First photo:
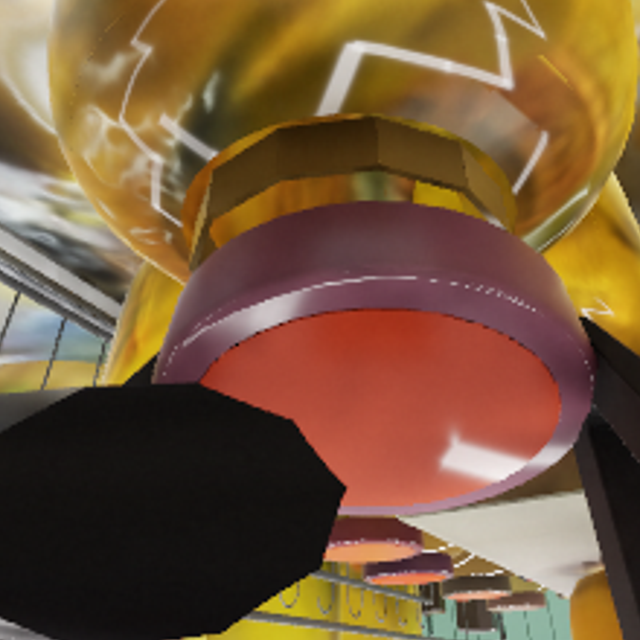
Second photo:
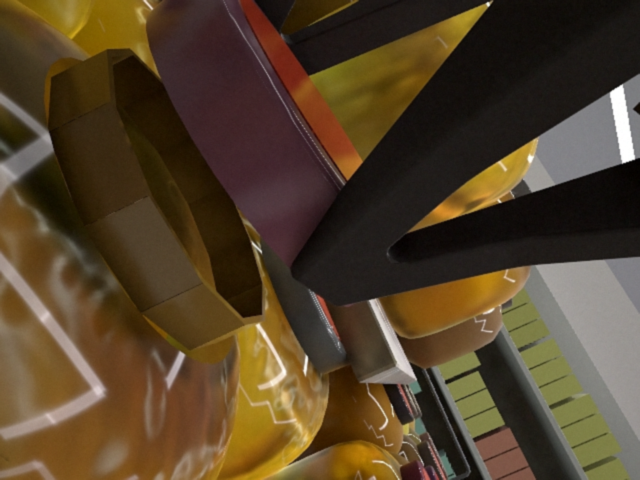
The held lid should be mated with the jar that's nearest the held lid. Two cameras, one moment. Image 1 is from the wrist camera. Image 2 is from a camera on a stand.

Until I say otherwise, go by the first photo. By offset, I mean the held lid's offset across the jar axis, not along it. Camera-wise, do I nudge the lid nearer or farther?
nearer

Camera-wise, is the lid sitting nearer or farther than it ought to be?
farther

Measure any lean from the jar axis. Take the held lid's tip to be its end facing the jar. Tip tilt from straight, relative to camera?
11° away from the camera.

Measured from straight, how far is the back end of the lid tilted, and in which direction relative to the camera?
11°, toward the camera

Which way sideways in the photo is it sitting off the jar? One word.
right

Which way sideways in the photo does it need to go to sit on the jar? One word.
left
